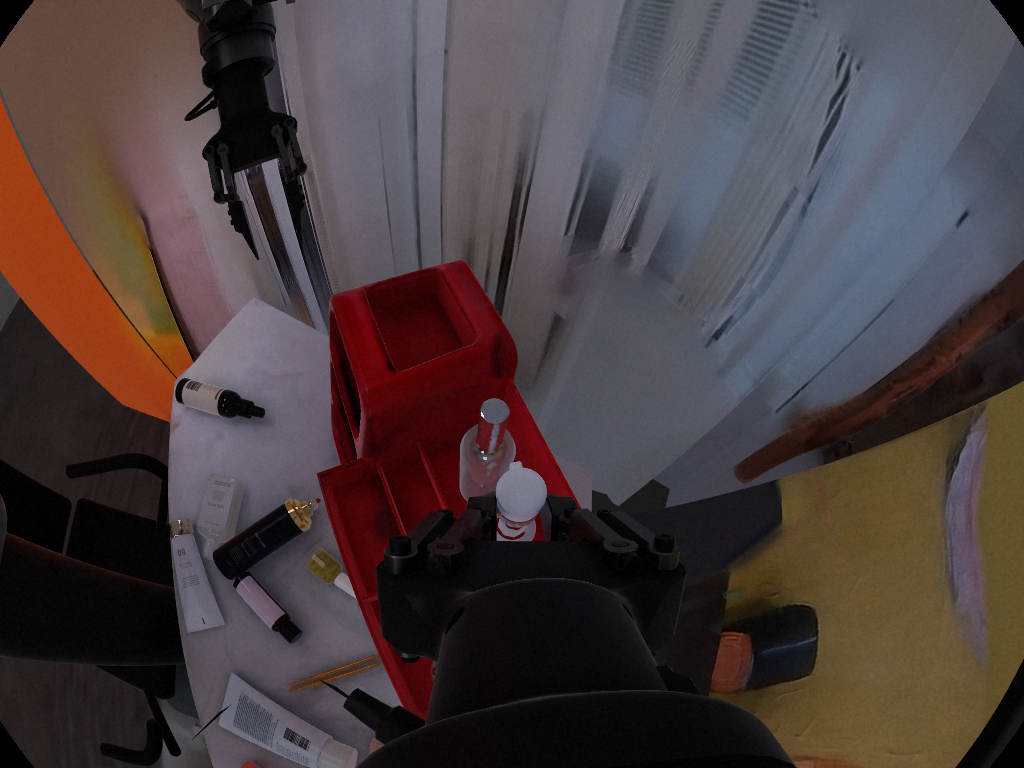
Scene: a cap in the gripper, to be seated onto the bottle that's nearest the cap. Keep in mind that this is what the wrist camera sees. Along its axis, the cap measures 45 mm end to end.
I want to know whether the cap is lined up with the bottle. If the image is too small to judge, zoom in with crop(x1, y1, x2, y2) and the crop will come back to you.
crop(430, 450, 560, 580)
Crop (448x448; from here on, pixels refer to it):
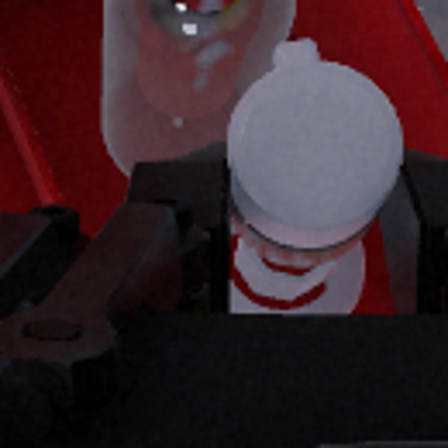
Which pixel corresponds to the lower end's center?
(300, 193)
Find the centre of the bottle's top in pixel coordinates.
(292, 235)
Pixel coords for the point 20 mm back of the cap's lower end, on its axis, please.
(306, 173)
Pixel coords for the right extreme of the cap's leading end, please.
(376, 193)
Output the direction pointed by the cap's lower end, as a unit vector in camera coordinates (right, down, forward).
[-0.03, 0.43, 0.90]
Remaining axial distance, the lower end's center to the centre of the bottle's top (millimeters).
Unclear when looking along the axis: probably 40 to 70 mm. A side view would settle it.
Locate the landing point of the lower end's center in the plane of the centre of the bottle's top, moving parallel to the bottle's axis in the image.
(266, 258)
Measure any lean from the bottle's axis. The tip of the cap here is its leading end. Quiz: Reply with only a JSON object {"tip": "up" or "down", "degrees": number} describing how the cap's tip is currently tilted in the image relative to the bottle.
{"tip": "up", "degrees": 6}
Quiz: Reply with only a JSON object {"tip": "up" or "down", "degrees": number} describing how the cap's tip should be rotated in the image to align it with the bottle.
{"tip": "down", "degrees": 6}
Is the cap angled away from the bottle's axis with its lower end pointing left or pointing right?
right
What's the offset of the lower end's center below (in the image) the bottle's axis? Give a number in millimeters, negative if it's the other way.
5
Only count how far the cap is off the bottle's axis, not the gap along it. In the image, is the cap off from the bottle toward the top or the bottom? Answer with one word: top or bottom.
bottom
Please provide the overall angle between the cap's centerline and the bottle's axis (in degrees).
8
